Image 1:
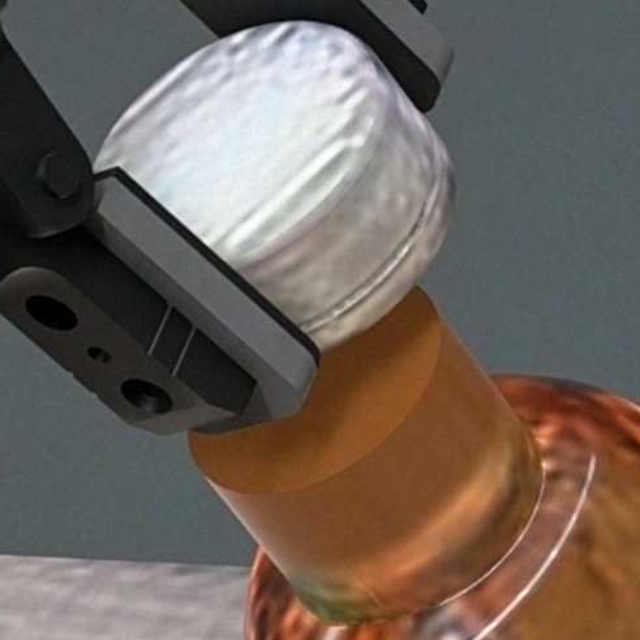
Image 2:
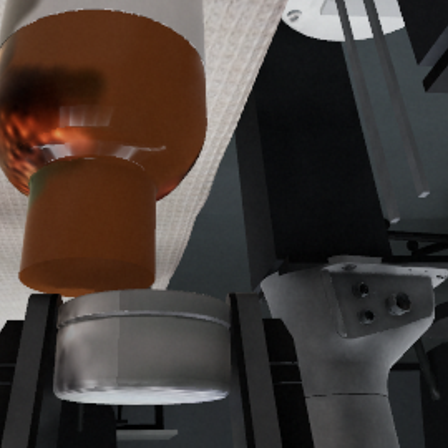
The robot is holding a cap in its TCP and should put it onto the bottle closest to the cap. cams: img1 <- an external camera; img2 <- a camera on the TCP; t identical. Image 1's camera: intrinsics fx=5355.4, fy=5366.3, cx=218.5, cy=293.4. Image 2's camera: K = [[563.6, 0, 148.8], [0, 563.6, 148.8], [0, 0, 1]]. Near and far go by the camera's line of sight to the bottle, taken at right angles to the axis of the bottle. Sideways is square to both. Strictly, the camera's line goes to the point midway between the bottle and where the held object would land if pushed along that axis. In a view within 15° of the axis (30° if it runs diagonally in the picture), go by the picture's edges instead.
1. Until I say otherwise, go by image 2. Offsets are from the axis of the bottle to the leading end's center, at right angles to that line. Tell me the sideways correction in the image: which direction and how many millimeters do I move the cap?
Left, 14.0 mm

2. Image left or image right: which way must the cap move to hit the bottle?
Image left
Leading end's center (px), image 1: (303, 243)

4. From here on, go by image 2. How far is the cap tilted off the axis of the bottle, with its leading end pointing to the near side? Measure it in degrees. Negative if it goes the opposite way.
1.5
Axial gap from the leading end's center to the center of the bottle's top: 8.7 mm
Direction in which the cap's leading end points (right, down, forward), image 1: [0.46, 0.63, 0.62]
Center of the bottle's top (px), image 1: (313, 381)

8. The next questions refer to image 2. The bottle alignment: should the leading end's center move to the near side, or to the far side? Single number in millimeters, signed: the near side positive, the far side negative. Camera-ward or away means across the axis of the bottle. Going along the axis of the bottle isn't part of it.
-3.8

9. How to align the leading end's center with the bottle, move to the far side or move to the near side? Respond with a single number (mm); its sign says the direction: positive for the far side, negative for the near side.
3.8
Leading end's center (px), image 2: (144, 310)
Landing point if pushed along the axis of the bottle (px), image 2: (143, 275)
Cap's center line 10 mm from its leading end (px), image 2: (144, 354)
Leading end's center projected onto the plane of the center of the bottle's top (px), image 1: (337, 290)
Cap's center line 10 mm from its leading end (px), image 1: (264, 188)
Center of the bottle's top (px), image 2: (87, 279)

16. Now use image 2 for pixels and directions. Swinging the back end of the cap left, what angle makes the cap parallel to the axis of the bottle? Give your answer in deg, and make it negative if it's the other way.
-0.6
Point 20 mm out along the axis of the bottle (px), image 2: (84, 364)
